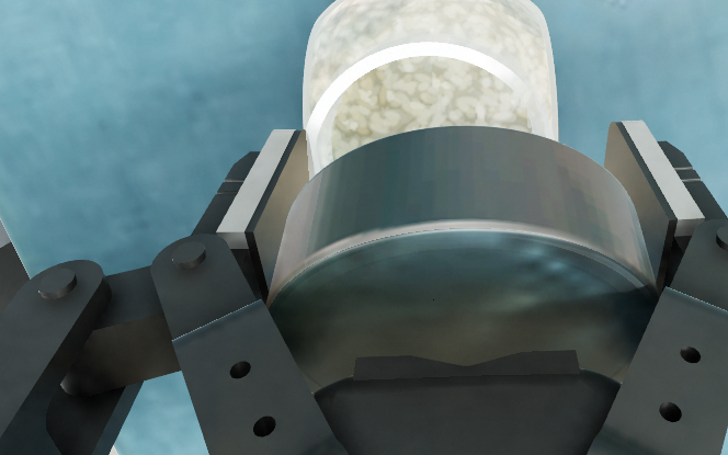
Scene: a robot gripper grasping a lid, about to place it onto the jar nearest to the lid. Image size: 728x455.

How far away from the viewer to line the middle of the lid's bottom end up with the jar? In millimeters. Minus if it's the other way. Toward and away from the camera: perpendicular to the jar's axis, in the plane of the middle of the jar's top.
-5.7
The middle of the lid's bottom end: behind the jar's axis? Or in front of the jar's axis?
Behind
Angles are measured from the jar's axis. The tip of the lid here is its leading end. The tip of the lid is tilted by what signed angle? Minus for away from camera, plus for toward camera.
+28.3°
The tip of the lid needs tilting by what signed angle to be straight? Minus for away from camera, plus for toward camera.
-28.3°
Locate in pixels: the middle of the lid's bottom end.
[463, 250]
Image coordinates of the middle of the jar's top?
[429, 170]
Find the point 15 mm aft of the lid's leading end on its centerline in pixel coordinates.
[464, 323]
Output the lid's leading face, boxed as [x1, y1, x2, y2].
[286, 123, 638, 336]
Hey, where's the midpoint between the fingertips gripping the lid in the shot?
[459, 151]
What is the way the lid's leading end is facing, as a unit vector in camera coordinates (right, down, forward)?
[-0.02, -0.66, 0.75]
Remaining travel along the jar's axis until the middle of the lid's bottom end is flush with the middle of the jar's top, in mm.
29.4 mm
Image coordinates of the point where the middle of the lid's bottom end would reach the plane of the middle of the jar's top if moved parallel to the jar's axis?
[460, 194]
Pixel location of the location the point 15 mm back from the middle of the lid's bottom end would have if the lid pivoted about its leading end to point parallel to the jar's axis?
[464, 291]
